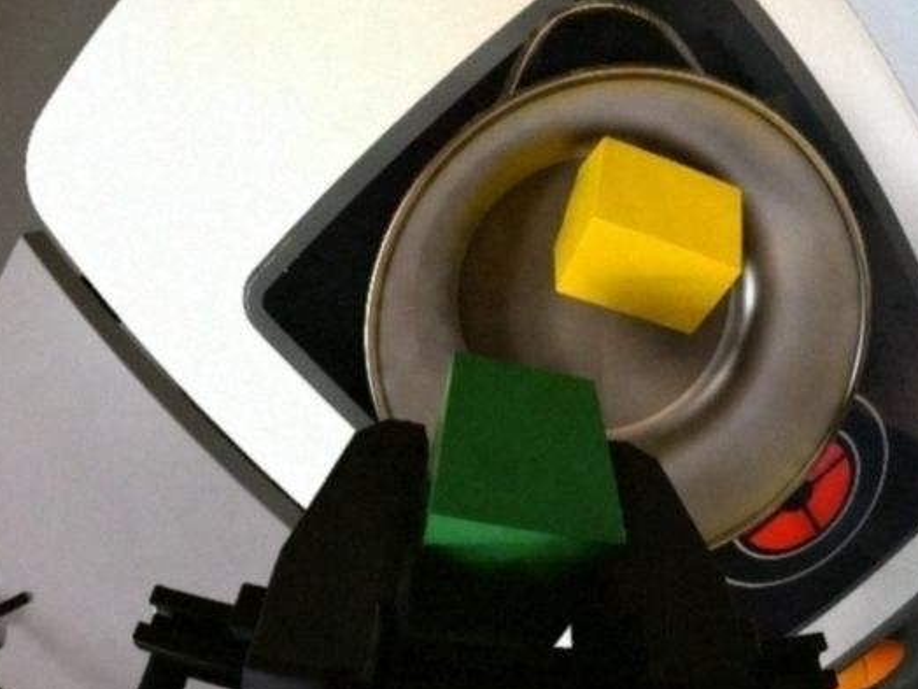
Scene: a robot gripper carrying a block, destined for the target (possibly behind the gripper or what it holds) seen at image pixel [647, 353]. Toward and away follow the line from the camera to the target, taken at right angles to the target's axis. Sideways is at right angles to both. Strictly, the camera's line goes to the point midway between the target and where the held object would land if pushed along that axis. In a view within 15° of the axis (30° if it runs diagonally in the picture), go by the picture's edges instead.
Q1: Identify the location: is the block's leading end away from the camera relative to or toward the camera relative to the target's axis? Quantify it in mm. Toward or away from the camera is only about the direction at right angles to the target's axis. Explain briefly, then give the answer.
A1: Leading end at (500, 442), target at (647, 353)
Gap along the axis ≈ 11.7 mm
Pushed straight in, it lands at (499, 418)
Its miss has a component of 3.2 px away from the camera
Scale that way ≈ 4.29 px/mm
Offset = 3.2 / 4.29 = 0.7 mm
Answer: 0.7 mm away
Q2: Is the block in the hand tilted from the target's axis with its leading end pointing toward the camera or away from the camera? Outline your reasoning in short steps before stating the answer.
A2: Leading end at (500, 442)
30 mm back along its center line: (496, 567)
If it were straight, that would be at (504, 532)
The difference has a component of 34.4 px away from the camera
At about 5.2 px/mm, that's 34.4 / 5.2 = 6.6 mm
Its back end leans asin(6.6 / 30) = 13° that way, so its leading end points toward the camera
Answer: toward
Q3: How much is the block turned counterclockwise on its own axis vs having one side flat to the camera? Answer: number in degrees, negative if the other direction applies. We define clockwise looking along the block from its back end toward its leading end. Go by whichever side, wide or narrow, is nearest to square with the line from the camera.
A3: -13
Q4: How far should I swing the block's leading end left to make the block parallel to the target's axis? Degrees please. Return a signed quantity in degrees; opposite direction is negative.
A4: 8
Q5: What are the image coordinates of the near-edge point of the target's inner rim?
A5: (543, 92)
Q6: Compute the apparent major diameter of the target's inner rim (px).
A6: 507
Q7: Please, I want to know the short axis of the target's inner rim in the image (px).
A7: 471
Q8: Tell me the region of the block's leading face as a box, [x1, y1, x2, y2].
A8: [420, 350, 594, 514]
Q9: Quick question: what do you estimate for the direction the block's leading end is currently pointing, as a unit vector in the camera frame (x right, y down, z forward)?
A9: [0.07, -0.51, 0.86]
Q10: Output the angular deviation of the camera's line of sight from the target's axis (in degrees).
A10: 24
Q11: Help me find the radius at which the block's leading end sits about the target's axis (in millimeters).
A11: 35.0
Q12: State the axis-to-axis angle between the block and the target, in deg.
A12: 15
